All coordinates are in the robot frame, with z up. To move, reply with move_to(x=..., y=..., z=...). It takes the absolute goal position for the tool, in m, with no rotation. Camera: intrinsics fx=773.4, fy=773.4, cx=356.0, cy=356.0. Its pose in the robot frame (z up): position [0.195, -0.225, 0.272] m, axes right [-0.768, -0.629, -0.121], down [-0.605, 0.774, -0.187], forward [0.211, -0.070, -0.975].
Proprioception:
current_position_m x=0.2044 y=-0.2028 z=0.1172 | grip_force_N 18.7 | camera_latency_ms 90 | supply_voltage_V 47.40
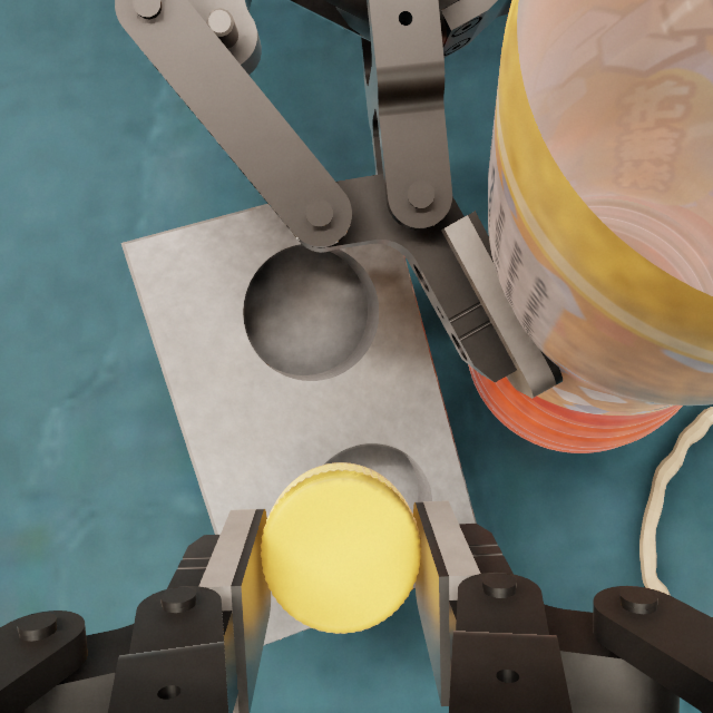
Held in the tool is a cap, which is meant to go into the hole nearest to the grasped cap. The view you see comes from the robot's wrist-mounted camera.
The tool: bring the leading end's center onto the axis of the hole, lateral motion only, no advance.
move_to(x=0.1929, y=-0.2086, z=0.1118)
